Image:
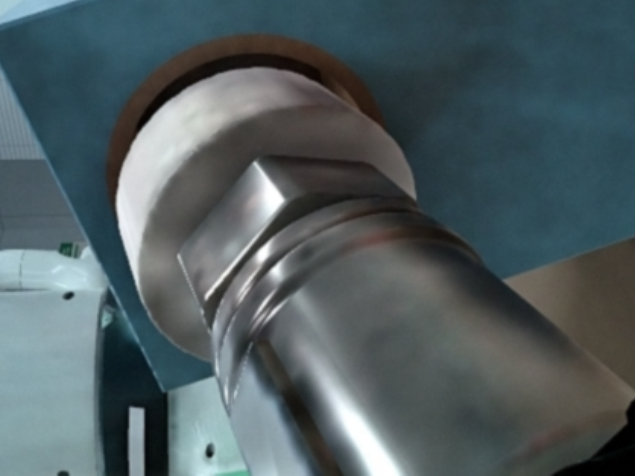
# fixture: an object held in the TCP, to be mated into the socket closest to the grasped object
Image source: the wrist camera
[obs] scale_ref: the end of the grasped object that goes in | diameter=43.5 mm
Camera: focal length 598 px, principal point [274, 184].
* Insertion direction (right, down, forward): [-0.16, -0.43, 0.89]
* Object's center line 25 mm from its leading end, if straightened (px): [269, 275]
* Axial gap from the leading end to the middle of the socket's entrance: 7 mm
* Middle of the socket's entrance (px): [253, 177]
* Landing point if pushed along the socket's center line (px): [242, 175]
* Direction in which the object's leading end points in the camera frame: [-0.37, -0.43, 0.83]
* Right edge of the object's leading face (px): [359, 146]

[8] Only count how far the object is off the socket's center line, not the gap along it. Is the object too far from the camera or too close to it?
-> Too close to the camera, by 1 mm.

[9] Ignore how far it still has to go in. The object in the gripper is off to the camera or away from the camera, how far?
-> To the camera, 1 mm.
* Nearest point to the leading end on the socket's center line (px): [258, 194]
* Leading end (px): [247, 192]
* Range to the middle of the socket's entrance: 10.8 cm

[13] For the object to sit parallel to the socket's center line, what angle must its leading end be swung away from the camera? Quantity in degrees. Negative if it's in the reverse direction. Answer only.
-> 5

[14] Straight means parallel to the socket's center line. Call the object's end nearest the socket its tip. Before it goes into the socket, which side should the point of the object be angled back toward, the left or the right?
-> It should be angled back toward the right.

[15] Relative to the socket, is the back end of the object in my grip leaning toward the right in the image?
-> Yes

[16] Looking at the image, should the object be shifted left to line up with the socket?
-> No

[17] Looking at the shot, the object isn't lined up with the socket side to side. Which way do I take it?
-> Right
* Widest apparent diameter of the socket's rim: 250 px
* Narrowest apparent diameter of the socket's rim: 225 px
